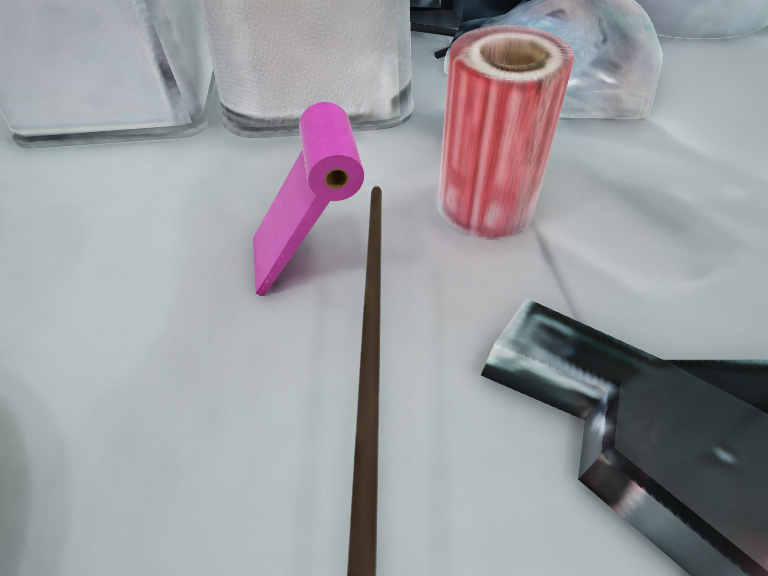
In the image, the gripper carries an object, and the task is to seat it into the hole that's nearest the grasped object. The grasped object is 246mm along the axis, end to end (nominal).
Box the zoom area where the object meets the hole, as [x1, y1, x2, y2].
[290, 100, 440, 250]
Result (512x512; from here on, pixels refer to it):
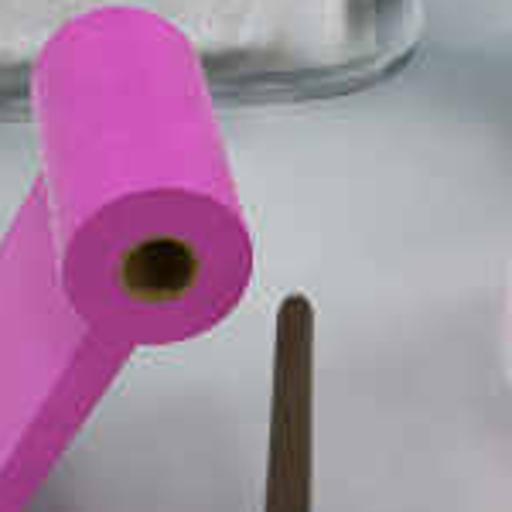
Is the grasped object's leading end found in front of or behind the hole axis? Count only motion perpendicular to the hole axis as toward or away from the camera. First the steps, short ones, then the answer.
Leading end at (295, 302), hole at (159, 269)
Gap along the axis ≈ 8.2 mm
Pushed straight in, it lands at (282, 258)
Its miss has a component of 20.6 px away from the viewer
Scale that way ≈ 7.36 px/mm
Offset = 20.6 / 7.36 = 2.8 mm
Answer: behind
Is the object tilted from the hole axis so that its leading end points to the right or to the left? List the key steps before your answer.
Leading end at (295, 302)
20 mm back along its center line: (290, 437)
If it were straight, that would be at (332, 422)
The difference has a component of 44.0 px to the left
At about 9.81 px/mm, that's 44.0 / 9.81 = 4.5 mm
Its back end leans asin(4.5 / 20) = 13° that way, so its leading end points to the right
Answer: right
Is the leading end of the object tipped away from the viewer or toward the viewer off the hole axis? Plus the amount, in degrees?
toward, 3°
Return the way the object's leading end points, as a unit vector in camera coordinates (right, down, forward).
[0.02, -0.80, 0.60]
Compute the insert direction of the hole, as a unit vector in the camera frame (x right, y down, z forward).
[-0.19, -0.73, 0.66]
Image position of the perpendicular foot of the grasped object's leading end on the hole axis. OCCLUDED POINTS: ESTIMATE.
(169, 314)
